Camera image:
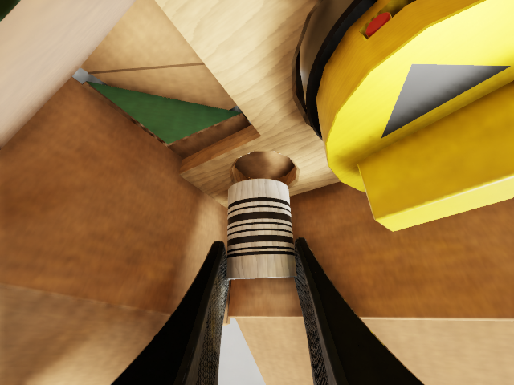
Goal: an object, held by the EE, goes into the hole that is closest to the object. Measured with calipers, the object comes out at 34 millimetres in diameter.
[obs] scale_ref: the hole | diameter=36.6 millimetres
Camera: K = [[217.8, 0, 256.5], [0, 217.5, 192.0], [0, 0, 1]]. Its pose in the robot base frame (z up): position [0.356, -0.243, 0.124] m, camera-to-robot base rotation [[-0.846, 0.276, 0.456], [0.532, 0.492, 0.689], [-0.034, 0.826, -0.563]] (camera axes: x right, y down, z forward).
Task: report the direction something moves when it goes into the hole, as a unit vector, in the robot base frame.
[0.00, 0.00, -1.00]
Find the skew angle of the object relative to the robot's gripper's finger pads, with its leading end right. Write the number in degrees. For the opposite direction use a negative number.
0
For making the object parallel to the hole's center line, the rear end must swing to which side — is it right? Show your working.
Leading end at (258, 191)
30 mm back along its center line: (260, 244)
If it were straight, that would be at (256, 241)
The difference has a component of 4.1 px right
At about 1.99 px/mm, that's 4.1 / 1.99 = 2.1 mm
Its rear end leans asin(2.1 / 30) = 4° that way, so its leading end points left
Answer: No
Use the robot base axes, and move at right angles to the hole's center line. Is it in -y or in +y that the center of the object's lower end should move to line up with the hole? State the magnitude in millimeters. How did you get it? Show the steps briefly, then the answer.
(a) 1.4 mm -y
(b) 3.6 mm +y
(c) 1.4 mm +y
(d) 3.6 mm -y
Move right ≈ 3.2 mm, along [-0.85, 0.53, 0.00]
Move away from the camera ≈ -3.7 mm, along [0.53, 0.85, 0.00]
y: 3.2 × 0.53 + -3.7 × 0.85 = -1.4 mm
Answer: a
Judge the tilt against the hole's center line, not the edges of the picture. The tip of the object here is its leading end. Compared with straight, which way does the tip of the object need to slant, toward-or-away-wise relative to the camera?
Away from the camera
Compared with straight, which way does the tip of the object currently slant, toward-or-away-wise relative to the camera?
Toward the camera
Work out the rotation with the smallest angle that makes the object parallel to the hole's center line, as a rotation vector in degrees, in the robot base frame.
[13, -3, 0]
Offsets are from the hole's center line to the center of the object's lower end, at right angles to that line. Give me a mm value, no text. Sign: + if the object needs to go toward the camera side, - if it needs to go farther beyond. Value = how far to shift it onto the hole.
3.7
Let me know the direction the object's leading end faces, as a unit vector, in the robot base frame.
[-0.06, -0.22, -0.97]
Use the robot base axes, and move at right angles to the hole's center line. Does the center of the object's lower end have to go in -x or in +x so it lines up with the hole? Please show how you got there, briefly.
Move right ≈ 3.2 mm, along [-0.85, 0.53, 0.00]
Move away from the camera ≈ -3.7 mm, along [0.53, 0.85, 0.00]
x: 3.2 × -0.85 + -3.7 × 0.53 = -4.7 mm
Answer: -x
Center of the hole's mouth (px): (264, 175)
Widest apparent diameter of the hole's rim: 67 px
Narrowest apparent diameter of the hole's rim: 43 px
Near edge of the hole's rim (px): (265, 151)
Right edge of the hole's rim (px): (298, 176)
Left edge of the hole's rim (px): (230, 174)
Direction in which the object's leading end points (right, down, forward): [-0.04, -0.93, 0.37]
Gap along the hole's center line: 8.3 mm
